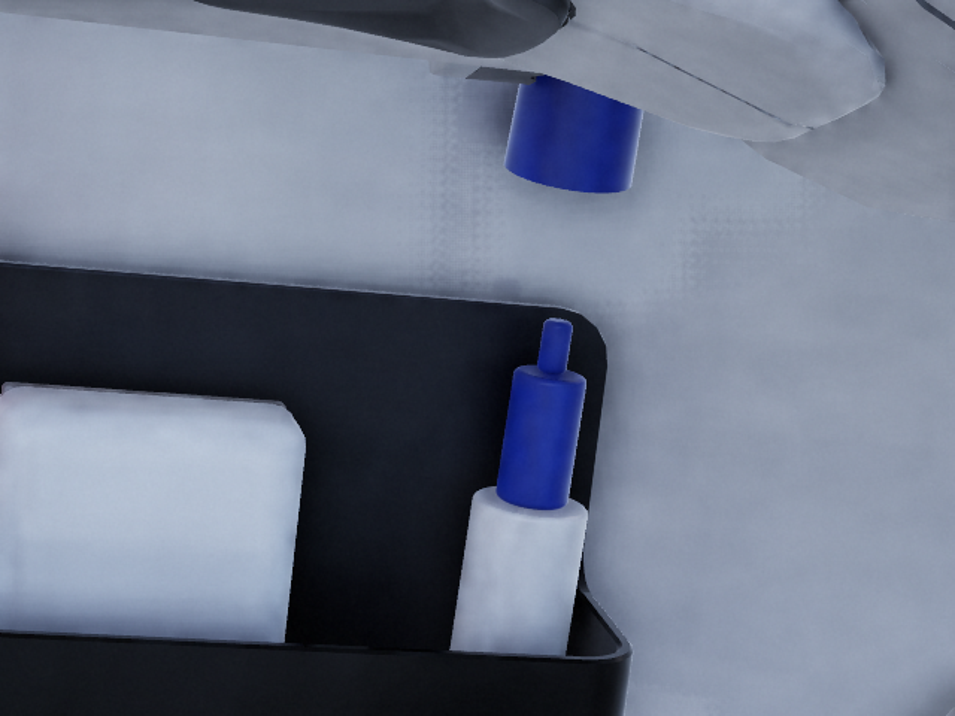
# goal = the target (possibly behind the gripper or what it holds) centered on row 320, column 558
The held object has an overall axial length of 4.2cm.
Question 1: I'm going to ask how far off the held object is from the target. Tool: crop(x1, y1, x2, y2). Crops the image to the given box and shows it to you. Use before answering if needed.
crop(410, 0, 790, 380)
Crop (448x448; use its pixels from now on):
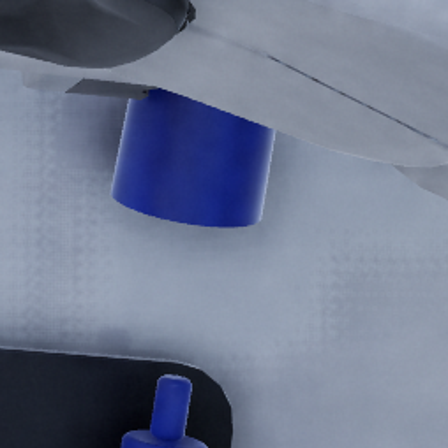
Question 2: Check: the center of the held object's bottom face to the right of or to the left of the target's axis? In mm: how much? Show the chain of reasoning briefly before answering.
Leading end at [185, 204], target at [175, 377]
Gap along the axis ≈ 21.8 mm
Pushed straight on, it lands at [162, 376]
Its miss has a component of 12.8 px left
Scale that way ≈ 7.99 px/mm
Offset = 12.8 / 7.99 = 1.6 mm
Answer: 1.6 mm left
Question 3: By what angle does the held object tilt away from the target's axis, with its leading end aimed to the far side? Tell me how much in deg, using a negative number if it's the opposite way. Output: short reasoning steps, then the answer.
If it were straight, the held object would be seen about 84° from end-on
It's seen about 76° from end-on
Its tail end leans 84 - 76 = 8° to the near side, so its leading end points to the far side
Answer: 8
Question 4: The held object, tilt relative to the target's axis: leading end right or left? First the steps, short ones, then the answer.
Leading end at [185, 204]
10 mm back along its center line: [199, 126]
If it were straight, that would be at [196, 124]
The difference has a component of 3.6 px right
At about 8.15 px/mm, that's 3.6 / 8.15 = 0.4 mm
Its tail end leans asin(0.4 / 10) = 2° that way, so its leading end points left
Answer: Left
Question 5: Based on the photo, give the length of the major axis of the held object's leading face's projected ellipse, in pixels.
153
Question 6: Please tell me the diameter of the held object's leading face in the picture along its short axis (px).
37
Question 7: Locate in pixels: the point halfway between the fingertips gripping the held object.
[205, 46]
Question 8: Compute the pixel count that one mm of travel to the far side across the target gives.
1.4
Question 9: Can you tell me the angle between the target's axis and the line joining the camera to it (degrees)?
80
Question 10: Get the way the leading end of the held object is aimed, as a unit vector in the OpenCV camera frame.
[-0.16, 0.93, 0.32]
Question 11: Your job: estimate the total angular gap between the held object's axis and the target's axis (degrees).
8
